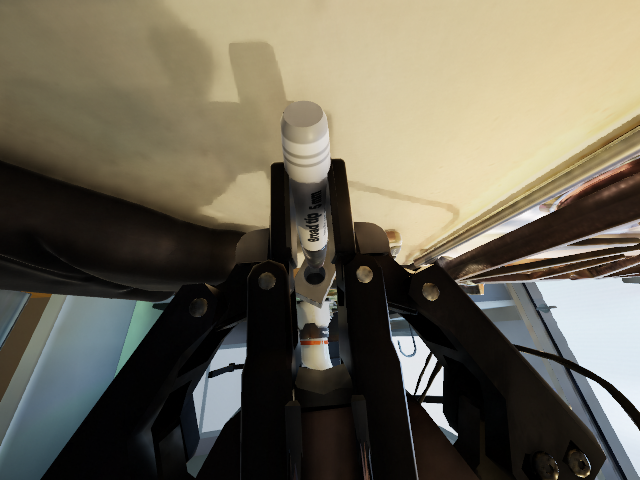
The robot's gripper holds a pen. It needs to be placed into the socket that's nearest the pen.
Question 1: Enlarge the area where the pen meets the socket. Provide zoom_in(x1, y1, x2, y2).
zoom_in(260, 200, 360, 300)
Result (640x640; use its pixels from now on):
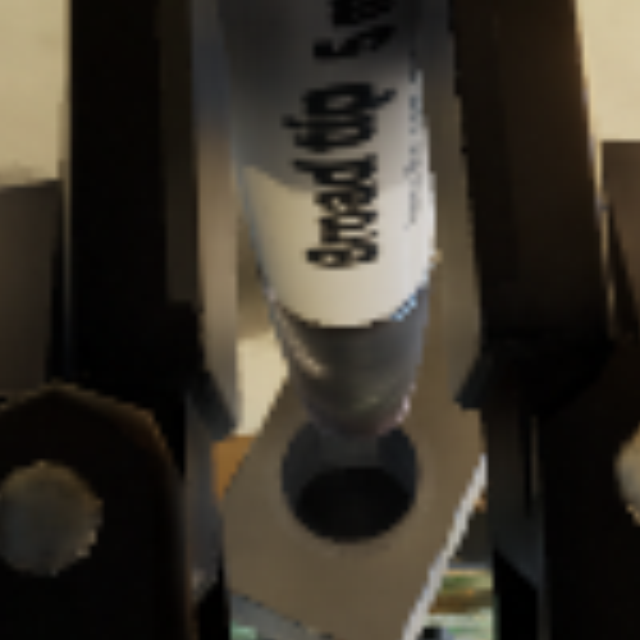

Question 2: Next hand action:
Swing the pen's rear end 2° to the far side, pivoting on its leading end. Move the pen 2 mm left and 10 mm to the near side. Then slide it straight in.

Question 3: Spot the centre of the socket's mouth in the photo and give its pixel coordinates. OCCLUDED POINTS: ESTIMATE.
(350, 473)

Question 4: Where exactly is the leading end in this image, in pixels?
(356, 390)

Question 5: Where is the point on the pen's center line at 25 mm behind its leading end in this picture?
(351, 331)

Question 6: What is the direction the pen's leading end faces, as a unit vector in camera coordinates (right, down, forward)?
[0.01, 0.39, 0.92]

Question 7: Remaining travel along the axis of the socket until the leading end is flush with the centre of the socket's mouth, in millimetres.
Unclear from this far: about 0 to 12 mm. A closer look would help.

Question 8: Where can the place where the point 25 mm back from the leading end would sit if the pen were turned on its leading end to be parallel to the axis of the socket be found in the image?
(352, 324)

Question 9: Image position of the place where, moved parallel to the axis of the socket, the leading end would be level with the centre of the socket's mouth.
(357, 410)
